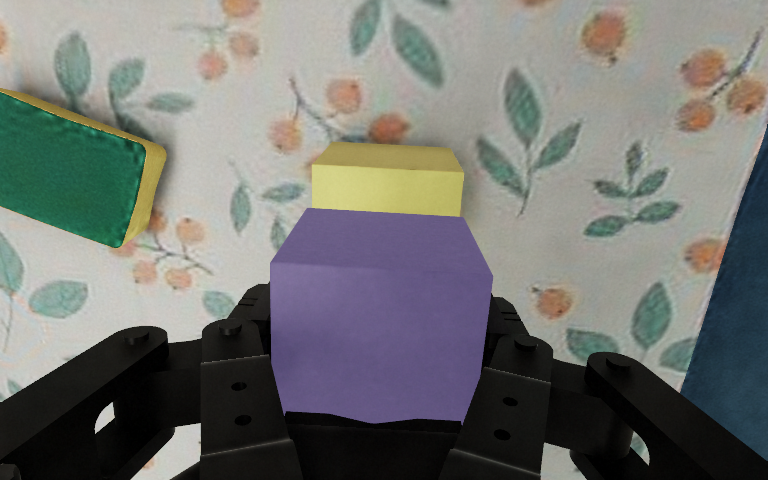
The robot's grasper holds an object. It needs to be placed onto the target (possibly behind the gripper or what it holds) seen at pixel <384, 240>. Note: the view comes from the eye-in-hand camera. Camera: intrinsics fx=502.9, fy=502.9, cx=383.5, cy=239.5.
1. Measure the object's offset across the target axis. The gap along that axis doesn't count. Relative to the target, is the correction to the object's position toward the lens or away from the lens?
Away from the lens

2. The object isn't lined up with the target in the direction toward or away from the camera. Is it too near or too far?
Too near

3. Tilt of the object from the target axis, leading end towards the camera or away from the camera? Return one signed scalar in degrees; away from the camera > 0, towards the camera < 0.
+2

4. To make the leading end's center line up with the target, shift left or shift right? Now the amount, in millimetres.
1 mm left

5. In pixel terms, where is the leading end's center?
(380, 284)

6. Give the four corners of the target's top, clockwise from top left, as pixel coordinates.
(311, 163), (465, 171), (450, 309), (311, 301)

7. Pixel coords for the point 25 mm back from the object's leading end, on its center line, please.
(378, 319)

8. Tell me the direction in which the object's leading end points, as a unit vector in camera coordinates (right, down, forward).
[0.02, -0.31, 0.95]

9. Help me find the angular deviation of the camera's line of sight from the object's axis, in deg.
23

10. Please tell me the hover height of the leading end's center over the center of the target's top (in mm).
75

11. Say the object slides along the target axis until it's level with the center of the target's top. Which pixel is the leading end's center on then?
(387, 218)

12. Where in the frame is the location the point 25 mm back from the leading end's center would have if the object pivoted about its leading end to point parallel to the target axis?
(377, 321)
